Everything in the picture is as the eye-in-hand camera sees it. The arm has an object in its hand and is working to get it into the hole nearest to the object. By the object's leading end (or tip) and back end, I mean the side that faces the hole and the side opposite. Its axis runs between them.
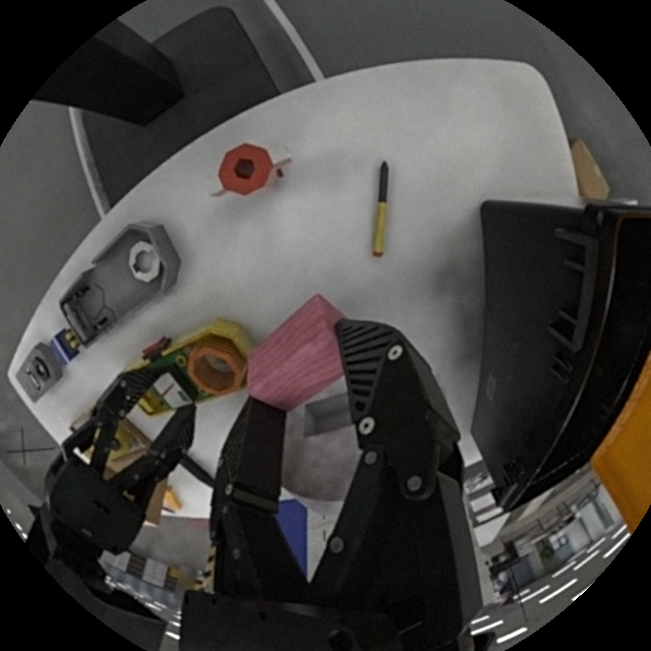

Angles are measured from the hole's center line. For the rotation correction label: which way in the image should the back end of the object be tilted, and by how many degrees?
Right, 24°
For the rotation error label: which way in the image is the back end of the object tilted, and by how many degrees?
Left, 24°
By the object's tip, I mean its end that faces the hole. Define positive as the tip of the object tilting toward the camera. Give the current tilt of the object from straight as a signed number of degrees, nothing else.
-10
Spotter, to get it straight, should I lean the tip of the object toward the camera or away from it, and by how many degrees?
Toward the camera, 10°
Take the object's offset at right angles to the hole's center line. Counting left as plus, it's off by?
2.9 mm
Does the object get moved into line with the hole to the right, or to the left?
right
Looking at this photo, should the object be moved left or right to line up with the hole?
It should be moved right.
